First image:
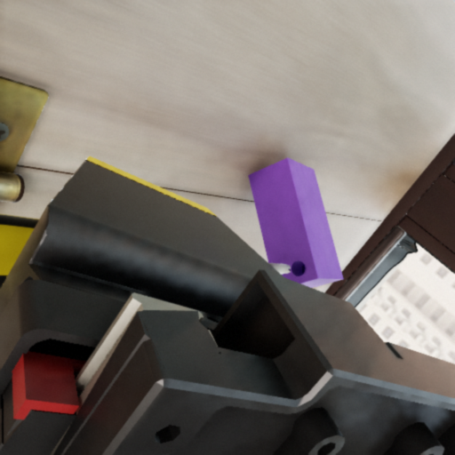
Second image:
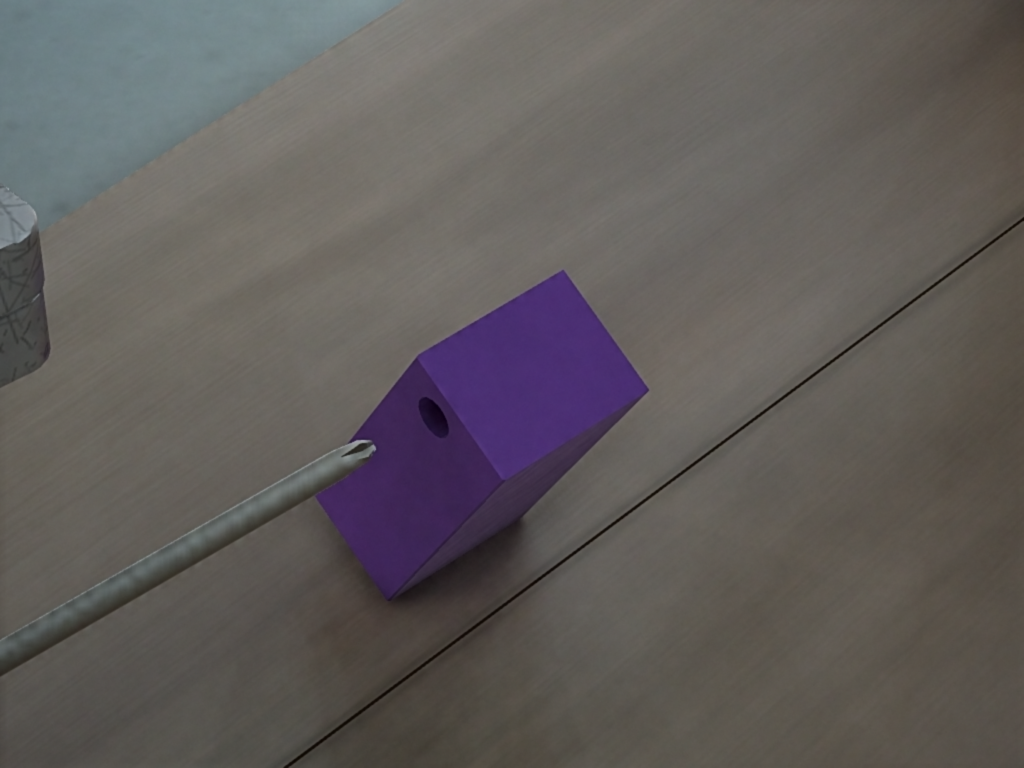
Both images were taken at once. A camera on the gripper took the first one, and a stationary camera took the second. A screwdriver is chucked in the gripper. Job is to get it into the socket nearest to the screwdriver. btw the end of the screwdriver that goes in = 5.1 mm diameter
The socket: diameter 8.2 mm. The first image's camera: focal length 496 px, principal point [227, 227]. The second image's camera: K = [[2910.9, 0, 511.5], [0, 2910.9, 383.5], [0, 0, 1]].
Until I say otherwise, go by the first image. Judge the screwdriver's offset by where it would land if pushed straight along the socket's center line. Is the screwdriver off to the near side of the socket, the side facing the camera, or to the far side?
near

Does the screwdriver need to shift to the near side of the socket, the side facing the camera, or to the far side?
far

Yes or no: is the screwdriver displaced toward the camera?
Yes

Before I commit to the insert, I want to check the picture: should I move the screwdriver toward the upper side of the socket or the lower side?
Move it toward the upper side in the picture.

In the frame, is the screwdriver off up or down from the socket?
down

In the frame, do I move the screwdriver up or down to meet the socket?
up
